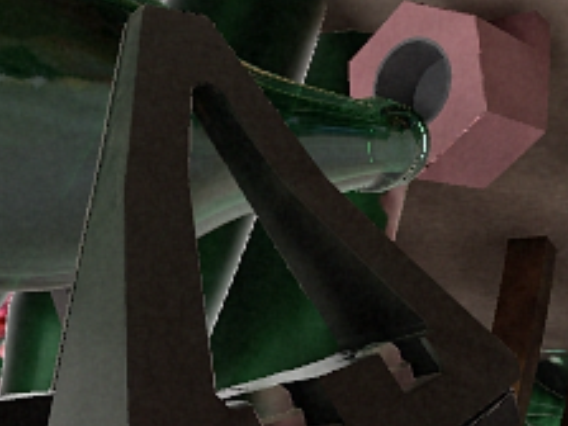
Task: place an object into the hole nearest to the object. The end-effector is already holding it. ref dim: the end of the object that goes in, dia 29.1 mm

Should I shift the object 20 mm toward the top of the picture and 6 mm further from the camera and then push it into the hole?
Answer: No. Tilt the object's rear end 7° toward the top of the picture and 5° further from the camera, pivoting on its leading end. Then make that move, and push it straight in.
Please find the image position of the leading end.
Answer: (398, 144)
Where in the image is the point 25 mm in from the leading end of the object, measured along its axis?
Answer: (350, 144)
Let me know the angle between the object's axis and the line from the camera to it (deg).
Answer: 34°
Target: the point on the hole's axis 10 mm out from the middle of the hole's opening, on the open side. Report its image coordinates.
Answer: (392, 78)
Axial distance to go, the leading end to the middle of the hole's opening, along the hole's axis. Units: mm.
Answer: 4 mm
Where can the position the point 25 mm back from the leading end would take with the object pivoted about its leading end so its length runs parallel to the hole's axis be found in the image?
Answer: (347, 132)
